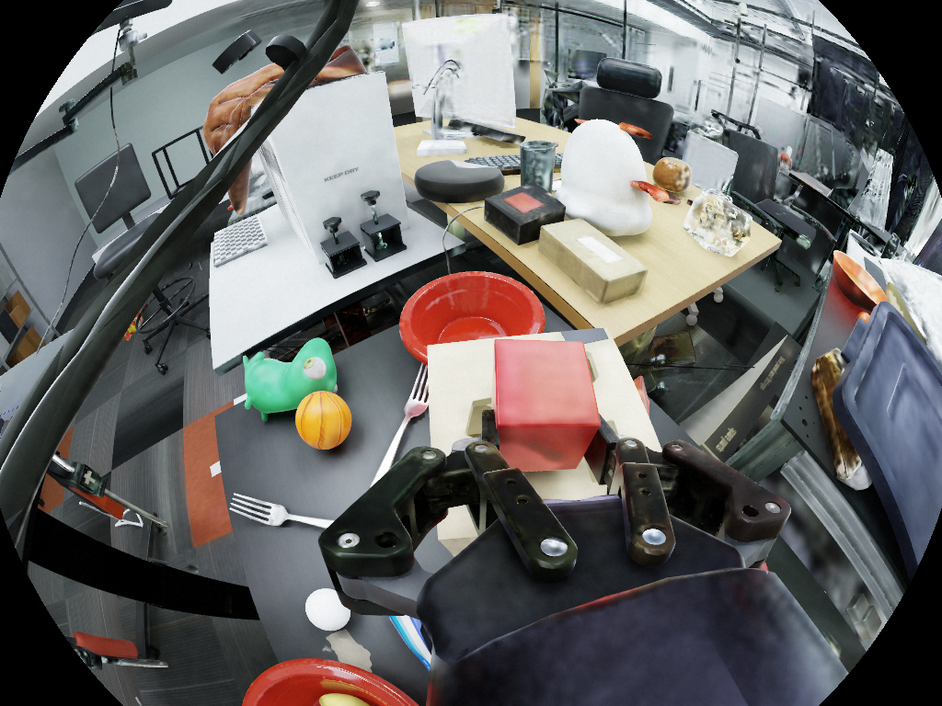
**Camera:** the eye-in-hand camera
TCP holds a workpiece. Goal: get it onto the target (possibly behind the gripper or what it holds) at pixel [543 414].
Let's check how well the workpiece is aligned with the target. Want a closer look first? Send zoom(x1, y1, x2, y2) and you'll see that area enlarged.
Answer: zoom(270, 216, 760, 706)
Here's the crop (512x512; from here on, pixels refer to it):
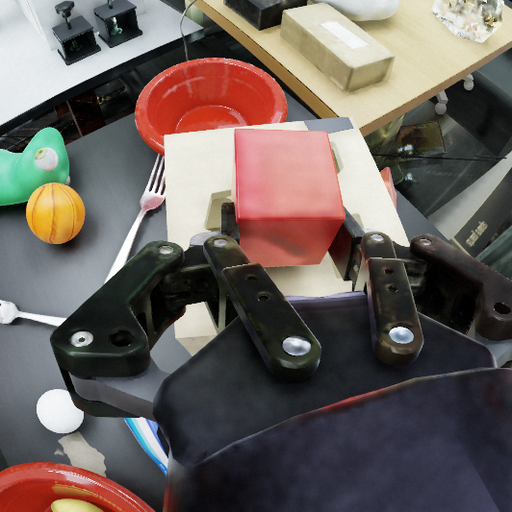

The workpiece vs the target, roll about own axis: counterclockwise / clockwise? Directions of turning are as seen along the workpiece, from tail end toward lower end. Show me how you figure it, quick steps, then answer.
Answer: Across its lower end, its midline runs from (231, 226) to (315, 224)
Matched to the target, that would run from (232, 231) to (314, 219)
So it's rolled about 7° clockwise
Answer: Clockwise

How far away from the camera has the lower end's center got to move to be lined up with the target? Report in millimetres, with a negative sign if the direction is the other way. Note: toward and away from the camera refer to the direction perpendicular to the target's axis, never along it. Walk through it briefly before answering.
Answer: Lower end at (274, 225), target at (285, 207)
Gap along the axis ≈ 14.4 mm
Pushed straight on, it lands at (271, 237)
Its miss has a component of 32.1 px towards the camera
Scale that way ≈ 1.48 px/mm
Offset = 32.1 / 1.48 = 21.7 mm
Answer: 21.7

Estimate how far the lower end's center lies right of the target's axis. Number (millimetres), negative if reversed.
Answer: -3.8

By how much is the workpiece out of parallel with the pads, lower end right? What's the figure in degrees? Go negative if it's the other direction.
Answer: 2

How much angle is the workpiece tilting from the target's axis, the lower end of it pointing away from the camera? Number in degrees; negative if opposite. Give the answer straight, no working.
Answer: 3

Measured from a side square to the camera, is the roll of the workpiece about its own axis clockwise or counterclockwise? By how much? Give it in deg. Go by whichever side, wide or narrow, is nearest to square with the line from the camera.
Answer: Counterclockwise, 16 deg

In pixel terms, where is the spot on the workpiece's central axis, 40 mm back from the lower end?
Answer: (283, 187)

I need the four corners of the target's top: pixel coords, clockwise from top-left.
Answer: (163, 134), (352, 115), (427, 290), (173, 340)

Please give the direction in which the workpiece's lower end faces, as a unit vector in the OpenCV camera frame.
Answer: [0.05, 0.62, 0.78]
